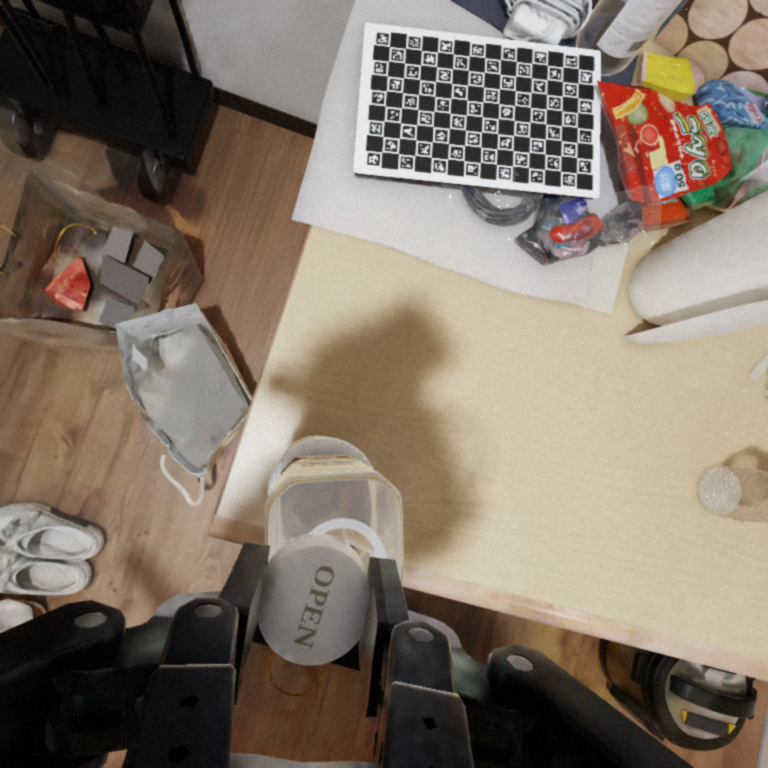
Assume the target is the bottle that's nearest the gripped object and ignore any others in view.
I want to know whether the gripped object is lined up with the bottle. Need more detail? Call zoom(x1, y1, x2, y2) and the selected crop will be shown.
zoom(150, 400, 400, 650)
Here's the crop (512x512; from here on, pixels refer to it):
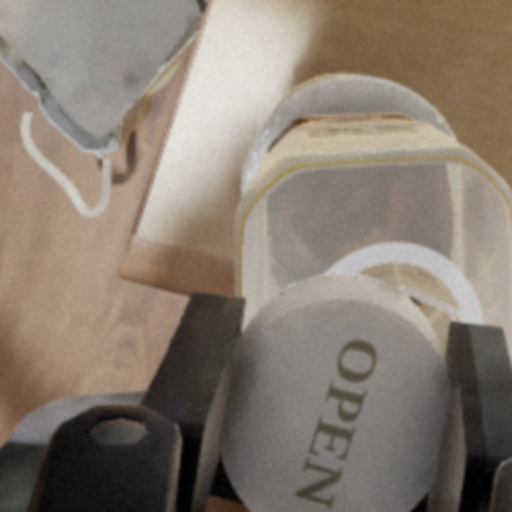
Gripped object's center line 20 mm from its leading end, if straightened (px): [339, 431]
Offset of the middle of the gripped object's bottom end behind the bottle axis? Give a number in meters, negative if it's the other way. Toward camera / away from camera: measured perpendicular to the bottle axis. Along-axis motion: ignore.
-0.003
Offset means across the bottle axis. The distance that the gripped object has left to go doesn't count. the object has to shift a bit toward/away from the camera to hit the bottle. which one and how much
away, 3 mm
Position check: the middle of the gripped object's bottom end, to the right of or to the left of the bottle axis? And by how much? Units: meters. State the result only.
Left, 0.010 m
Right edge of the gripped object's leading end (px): [442, 359]
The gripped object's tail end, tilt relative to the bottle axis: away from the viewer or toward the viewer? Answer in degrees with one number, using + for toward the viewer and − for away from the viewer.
3.6
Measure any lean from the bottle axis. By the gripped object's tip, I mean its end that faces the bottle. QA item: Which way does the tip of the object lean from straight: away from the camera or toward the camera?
The tip leans 3.6° away from the camera.
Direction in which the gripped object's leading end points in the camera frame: [-0.13, 0.15, 0.98]
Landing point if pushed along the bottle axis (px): [335, 360]
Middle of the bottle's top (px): [400, 369]
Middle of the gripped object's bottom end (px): [337, 382]
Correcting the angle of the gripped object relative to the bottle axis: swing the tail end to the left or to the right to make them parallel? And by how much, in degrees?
Right, 0.6°
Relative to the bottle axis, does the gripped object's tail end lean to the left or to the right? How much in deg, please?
Left, 0.6°
